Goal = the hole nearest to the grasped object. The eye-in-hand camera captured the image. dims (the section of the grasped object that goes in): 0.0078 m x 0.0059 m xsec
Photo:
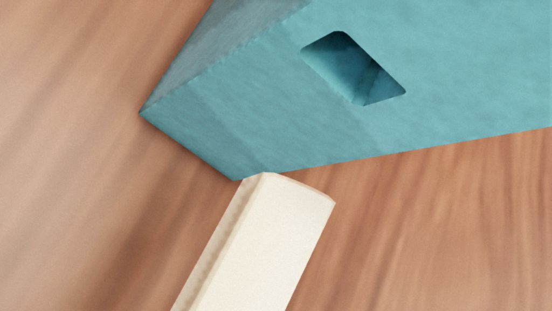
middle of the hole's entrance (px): [349, 71]
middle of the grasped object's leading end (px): [293, 182]
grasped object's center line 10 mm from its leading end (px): [246, 279]
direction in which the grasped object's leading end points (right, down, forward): [0.43, -0.82, 0.37]
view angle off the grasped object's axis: 70 deg
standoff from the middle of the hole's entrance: 9.9 mm
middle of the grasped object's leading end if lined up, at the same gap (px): [306, 160]
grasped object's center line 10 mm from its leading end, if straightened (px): [246, 279]
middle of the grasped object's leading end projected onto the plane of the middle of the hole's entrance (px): [332, 101]

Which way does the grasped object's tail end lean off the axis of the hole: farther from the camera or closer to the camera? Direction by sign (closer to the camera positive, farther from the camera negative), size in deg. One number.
-1

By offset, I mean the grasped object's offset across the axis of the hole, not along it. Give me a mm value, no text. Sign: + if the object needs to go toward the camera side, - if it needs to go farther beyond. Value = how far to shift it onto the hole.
6.0

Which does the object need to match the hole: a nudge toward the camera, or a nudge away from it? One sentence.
It needs a nudge toward the camera.

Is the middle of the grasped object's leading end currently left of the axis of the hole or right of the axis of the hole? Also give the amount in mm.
0.2 mm left

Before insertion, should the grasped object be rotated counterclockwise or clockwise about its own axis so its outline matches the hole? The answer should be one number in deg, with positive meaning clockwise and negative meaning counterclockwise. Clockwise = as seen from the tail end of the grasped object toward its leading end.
+7
